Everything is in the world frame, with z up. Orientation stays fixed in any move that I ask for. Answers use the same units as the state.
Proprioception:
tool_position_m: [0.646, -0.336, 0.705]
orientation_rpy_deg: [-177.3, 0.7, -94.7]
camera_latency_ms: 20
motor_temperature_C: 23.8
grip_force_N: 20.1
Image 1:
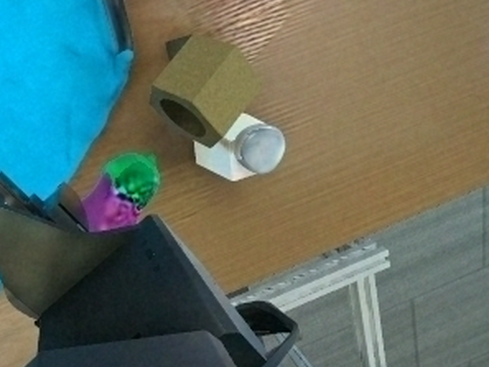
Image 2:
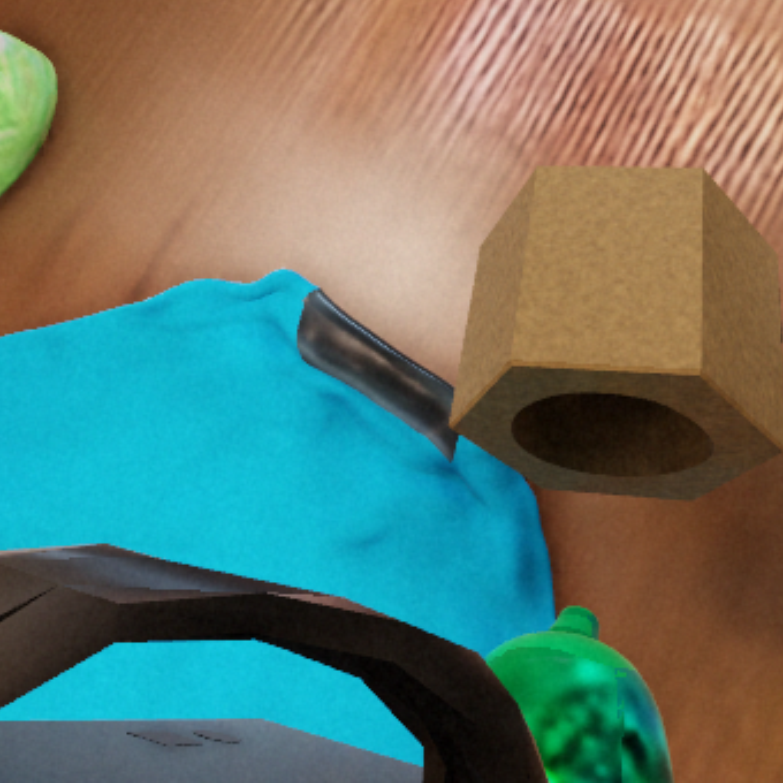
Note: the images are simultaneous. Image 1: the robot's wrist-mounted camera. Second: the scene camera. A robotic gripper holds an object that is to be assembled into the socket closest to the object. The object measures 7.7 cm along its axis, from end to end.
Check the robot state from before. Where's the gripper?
[0.646, -0.336, 0.705]
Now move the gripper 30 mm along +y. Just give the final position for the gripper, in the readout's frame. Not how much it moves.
[0.646, -0.306, 0.705]
